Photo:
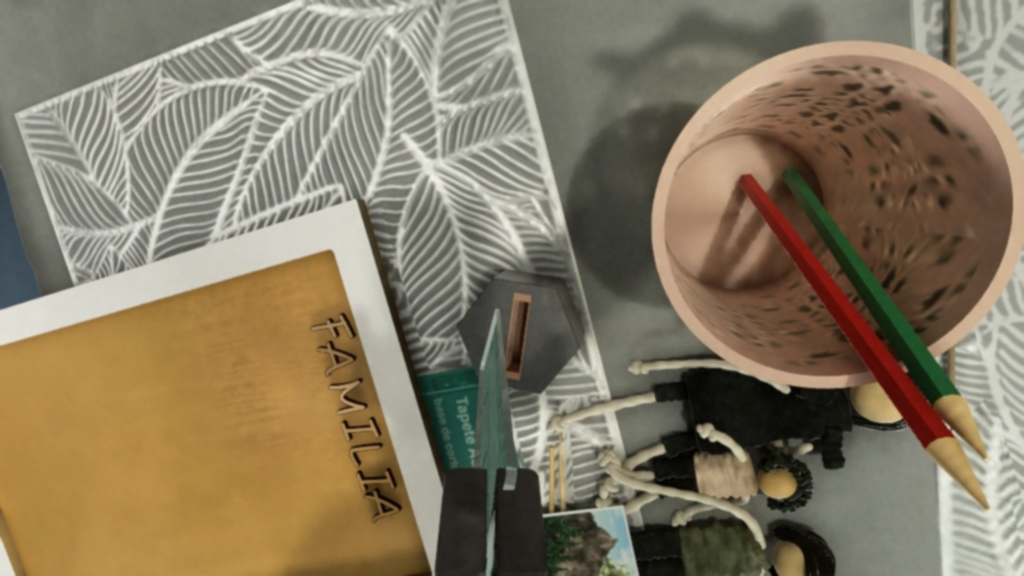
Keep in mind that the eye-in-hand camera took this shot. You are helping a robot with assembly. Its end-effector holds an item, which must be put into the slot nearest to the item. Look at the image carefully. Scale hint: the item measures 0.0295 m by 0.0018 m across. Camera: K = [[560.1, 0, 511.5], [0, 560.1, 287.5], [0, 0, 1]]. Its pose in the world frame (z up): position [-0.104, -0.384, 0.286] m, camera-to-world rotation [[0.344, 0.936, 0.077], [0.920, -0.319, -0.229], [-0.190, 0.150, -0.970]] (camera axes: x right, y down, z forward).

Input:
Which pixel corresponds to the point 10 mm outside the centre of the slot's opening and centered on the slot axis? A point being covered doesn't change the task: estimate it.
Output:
(512, 342)

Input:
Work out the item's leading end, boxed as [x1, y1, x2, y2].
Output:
[479, 308, 499, 368]

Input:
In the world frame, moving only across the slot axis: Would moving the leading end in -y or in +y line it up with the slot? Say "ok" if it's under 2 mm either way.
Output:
+y

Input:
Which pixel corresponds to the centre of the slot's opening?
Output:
(516, 336)

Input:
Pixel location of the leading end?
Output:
(489, 338)

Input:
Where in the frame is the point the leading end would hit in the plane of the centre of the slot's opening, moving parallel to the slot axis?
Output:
(491, 336)

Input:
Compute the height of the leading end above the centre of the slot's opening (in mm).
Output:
4.7 mm

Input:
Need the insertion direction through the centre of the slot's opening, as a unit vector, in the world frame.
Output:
[0.00, 0.00, -1.00]

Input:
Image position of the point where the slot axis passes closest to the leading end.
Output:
(515, 339)

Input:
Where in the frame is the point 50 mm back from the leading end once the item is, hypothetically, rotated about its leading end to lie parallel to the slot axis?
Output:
(459, 370)

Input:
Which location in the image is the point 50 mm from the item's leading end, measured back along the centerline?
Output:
(489, 367)

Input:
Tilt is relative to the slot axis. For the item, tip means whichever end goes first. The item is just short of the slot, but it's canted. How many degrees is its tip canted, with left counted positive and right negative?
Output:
+13°

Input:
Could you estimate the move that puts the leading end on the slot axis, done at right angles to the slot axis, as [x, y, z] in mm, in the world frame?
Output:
[4.0, 11.4, 0.0]

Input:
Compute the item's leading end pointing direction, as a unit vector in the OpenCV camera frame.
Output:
[-0.04, -0.13, 0.99]

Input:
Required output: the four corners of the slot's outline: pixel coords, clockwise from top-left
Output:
(514, 299), (529, 302), (519, 373), (505, 370)

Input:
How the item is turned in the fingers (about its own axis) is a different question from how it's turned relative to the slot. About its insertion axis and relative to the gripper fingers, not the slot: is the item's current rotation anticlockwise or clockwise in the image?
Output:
clockwise

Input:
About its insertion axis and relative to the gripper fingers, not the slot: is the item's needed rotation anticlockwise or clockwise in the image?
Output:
anticlockwise

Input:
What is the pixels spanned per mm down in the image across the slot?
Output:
2.1

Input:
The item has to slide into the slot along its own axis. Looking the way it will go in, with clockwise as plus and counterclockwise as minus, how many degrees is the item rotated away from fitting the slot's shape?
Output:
+7°

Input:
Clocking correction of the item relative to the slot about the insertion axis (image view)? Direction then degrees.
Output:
CCW 7 deg

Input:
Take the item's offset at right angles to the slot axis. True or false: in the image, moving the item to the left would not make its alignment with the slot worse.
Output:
False

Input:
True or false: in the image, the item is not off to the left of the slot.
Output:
False

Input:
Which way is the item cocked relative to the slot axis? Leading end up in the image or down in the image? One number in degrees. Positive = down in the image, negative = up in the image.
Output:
1
